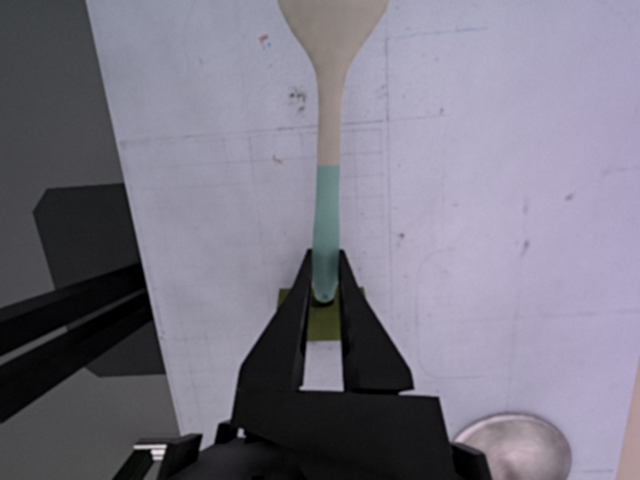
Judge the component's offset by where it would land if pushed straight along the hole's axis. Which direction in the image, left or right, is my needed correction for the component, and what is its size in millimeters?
Left, 3.3 mm
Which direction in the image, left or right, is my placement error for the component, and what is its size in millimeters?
Right, 3.3 mm
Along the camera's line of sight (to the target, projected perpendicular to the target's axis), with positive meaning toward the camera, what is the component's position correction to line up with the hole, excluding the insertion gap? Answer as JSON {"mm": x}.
{"mm": -4.6}
